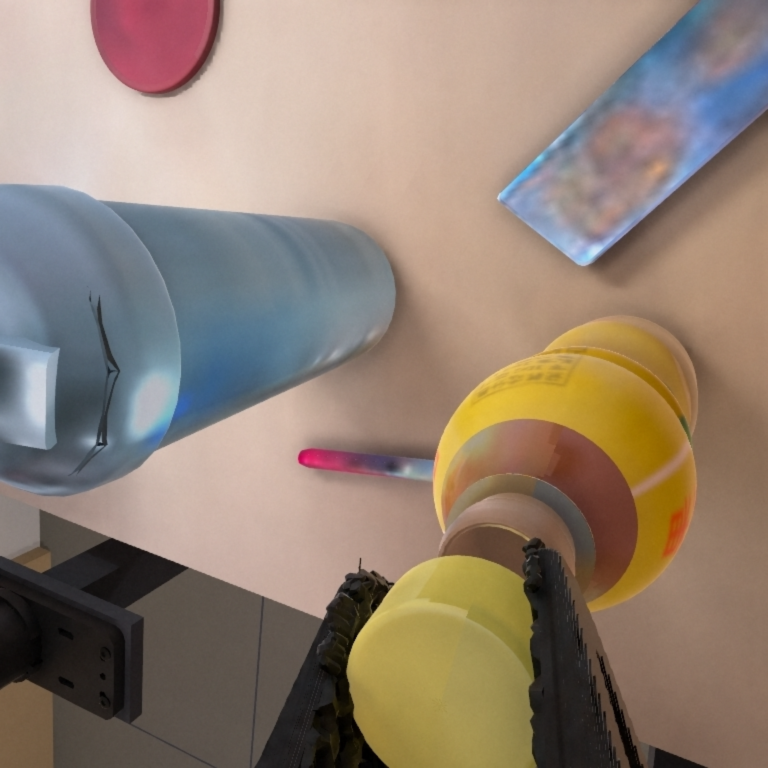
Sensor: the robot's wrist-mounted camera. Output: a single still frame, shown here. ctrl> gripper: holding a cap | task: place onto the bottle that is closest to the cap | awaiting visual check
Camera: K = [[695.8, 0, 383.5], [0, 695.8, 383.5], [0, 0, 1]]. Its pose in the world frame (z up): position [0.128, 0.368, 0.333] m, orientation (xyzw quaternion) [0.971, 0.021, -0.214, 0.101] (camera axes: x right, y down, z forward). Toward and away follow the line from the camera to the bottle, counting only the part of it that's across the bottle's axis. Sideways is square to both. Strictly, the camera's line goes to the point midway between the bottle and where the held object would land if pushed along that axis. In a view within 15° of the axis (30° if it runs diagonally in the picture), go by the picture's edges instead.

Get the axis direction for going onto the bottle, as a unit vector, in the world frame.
[0.00, 0.00, -1.00]
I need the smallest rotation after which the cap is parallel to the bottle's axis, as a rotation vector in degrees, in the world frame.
[3, -4, 0]
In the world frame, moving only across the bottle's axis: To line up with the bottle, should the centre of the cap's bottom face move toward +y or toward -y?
-y
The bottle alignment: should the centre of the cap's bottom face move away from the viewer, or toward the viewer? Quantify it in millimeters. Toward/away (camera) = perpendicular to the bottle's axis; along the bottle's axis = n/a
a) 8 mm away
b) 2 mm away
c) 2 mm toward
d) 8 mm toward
b
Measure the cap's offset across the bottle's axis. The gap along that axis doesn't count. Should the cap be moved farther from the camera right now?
Yes
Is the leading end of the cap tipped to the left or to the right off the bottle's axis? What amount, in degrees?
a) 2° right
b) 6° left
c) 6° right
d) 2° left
d
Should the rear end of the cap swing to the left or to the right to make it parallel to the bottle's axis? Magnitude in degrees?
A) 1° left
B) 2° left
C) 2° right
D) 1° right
B
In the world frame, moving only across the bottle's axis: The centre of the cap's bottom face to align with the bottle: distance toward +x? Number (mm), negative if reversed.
-3
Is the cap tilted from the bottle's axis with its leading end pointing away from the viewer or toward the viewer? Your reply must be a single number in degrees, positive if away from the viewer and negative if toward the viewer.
+4
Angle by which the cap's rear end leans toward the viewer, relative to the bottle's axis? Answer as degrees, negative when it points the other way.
+4
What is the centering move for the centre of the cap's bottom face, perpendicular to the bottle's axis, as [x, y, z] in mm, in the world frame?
[-2.9, -1.3, 0.0]
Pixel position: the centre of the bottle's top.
[496, 579]
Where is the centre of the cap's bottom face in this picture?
[469, 645]
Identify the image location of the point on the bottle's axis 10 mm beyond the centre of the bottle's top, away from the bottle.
[481, 603]
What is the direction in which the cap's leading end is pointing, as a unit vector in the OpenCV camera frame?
[0.36, -0.14, 0.92]
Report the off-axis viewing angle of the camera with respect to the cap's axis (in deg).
32°
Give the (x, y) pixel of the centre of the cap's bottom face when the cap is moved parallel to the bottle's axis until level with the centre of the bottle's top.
[511, 576]
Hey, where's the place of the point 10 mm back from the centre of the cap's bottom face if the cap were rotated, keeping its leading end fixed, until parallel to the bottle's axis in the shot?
[448, 680]
